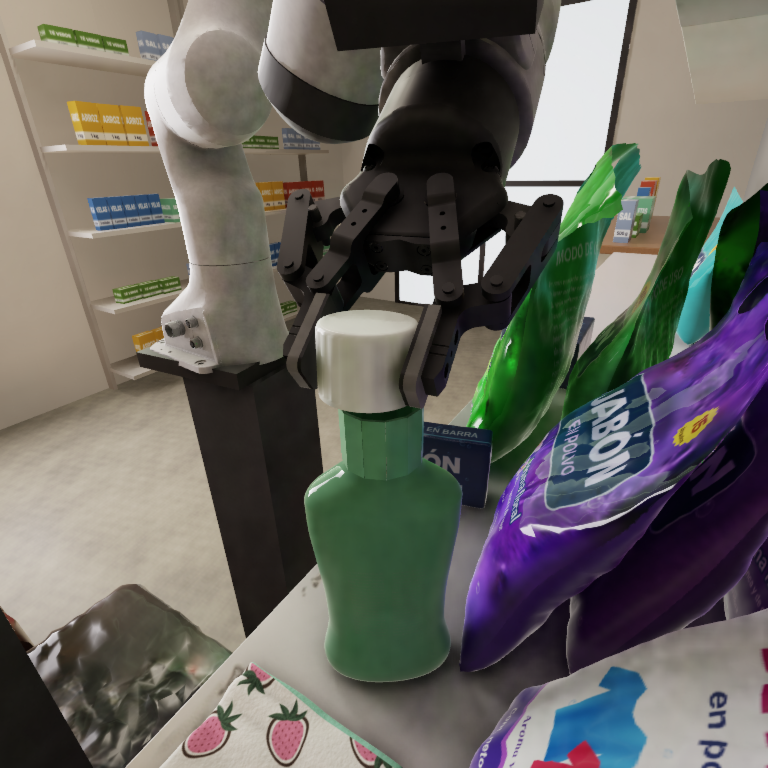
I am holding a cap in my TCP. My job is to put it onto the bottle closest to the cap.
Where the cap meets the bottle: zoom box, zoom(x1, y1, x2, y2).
zoom(250, 300, 450, 500)
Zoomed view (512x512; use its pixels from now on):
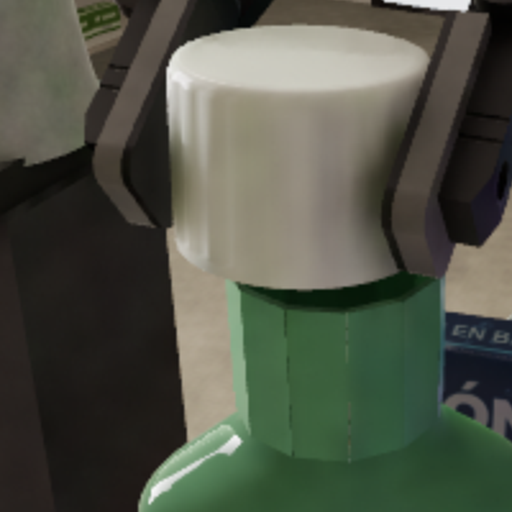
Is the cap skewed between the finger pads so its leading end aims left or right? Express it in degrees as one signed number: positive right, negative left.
0
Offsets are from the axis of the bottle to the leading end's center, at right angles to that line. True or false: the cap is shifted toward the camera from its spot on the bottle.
False
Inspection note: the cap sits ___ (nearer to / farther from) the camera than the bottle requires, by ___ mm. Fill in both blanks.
Farther from, 2.2 mm
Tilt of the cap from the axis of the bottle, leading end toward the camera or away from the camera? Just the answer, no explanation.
toward
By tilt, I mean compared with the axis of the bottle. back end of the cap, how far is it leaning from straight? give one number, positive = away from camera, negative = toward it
+2°
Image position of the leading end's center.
(302, 235)
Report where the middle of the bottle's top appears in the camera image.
(336, 257)
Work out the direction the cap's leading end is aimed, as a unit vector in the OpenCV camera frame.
[-0.01, 0.92, 0.40]
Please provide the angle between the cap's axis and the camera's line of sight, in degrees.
65°
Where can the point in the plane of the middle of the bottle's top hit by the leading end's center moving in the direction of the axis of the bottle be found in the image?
(302, 252)
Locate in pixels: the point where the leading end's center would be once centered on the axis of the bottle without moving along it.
(335, 240)
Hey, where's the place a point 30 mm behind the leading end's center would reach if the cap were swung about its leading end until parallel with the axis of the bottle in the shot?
(294, 67)
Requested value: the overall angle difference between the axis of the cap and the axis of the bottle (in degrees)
3°
